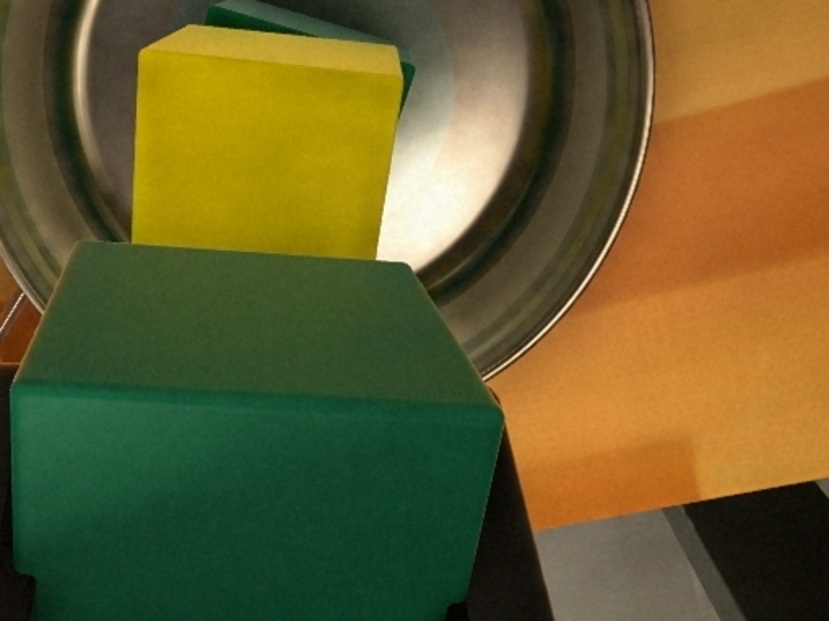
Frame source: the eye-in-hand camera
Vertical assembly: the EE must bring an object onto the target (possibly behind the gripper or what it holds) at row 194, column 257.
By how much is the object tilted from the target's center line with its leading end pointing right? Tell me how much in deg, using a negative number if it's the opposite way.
-8
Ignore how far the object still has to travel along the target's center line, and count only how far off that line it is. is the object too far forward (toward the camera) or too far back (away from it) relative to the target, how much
too far back, 11 mm
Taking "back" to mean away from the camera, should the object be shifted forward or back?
forward
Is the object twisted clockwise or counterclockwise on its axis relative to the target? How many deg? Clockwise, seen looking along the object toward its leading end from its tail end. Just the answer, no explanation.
0°
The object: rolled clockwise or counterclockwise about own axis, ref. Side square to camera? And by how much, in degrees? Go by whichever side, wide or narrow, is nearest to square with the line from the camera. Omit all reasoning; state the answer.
Clockwise, 7°
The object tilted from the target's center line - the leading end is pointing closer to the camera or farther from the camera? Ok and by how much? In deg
Farther, 4°
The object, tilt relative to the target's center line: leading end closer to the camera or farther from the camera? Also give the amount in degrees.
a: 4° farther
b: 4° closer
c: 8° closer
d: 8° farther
a
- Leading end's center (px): [231, 400]
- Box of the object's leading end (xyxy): [71, 237, 410, 539]
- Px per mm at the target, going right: 8.8
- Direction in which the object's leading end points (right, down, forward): [-0.03, -0.40, 0.91]
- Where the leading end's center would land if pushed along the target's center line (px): [262, 294]
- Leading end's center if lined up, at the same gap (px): [221, 275]
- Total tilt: 9°
